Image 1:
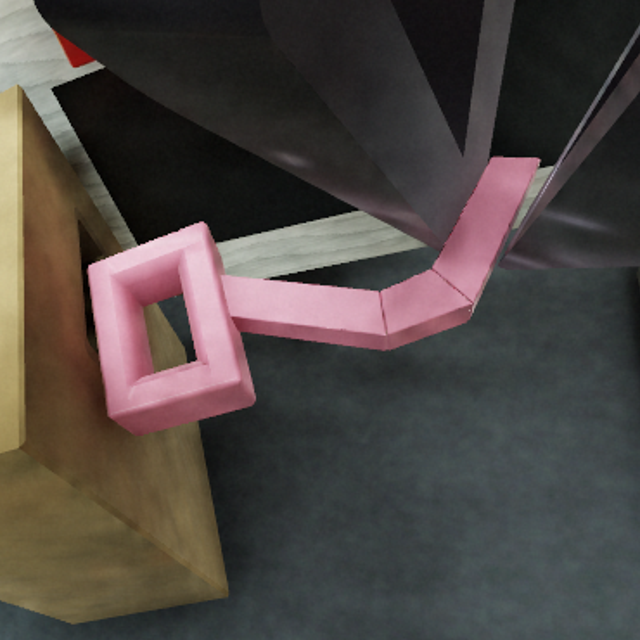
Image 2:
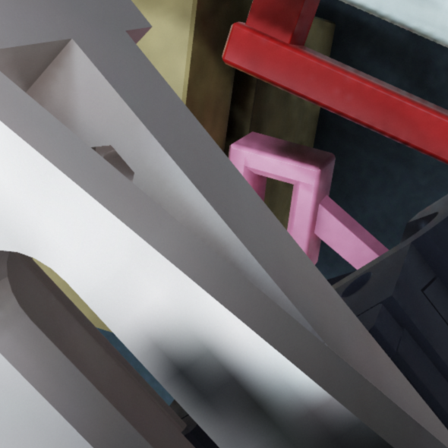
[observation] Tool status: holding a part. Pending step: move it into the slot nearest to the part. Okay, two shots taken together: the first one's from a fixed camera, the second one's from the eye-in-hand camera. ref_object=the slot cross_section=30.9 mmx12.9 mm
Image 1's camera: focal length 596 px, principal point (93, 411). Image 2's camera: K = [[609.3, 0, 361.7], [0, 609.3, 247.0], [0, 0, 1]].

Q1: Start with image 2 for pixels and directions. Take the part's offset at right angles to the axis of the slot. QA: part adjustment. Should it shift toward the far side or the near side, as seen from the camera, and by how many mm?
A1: Near side, 2.4 mm
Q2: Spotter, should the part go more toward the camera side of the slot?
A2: Yes
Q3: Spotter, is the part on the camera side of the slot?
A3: No
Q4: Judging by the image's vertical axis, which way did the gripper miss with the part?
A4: Down
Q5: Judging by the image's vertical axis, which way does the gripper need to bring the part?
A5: Up
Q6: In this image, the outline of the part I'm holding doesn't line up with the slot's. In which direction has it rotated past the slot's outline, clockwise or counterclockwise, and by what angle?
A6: Counterclockwise, 9.2°.
